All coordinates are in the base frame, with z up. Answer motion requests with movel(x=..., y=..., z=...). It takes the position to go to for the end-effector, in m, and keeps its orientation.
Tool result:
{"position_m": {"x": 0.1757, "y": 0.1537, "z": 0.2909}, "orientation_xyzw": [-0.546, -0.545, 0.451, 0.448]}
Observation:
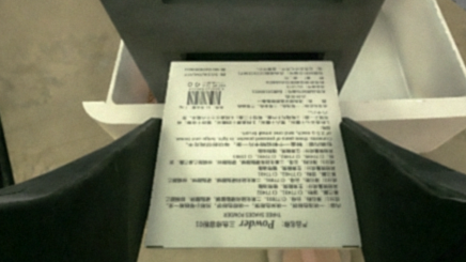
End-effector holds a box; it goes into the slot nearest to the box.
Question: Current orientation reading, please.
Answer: [-0.546, -0.545, 0.451, 0.448]
